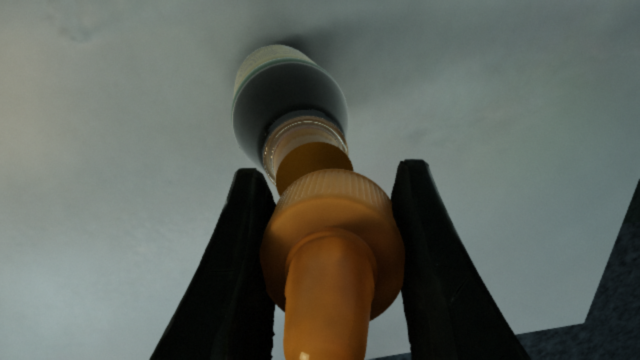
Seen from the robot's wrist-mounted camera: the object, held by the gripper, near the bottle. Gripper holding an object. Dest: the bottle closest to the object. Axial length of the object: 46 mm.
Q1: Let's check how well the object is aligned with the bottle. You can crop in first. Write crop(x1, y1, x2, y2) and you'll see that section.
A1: crop(220, 40, 540, 360)
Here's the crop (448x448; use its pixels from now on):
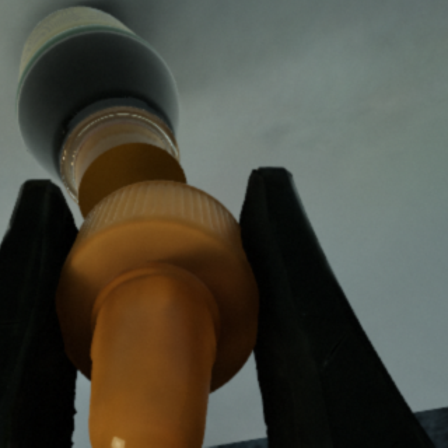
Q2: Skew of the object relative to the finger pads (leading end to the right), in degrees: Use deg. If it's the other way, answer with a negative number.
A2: 1
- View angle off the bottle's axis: 27°
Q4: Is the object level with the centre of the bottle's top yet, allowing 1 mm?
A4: No
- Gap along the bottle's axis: 29.8 mm
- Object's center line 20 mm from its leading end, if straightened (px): (190, 338)
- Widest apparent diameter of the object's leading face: 176 px
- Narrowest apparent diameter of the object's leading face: 162 px
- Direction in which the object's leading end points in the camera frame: [0.07, -0.27, 0.96]
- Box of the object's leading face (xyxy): [73, 179, 248, 341]
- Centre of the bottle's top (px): (133, 195)
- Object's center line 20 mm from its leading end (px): (155, 321)
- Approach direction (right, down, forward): [-0.18, -0.41, 0.89]
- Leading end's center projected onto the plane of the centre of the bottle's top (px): (132, 194)
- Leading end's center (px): (160, 264)
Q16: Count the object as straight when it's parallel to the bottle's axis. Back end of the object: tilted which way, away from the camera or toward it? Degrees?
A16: Toward the camera, 14°
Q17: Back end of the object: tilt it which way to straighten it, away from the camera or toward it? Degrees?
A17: Away from the camera, 14°
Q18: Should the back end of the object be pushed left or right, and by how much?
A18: Right, 10°
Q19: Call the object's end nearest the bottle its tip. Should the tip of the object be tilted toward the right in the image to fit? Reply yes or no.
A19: no
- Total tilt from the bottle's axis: 17°
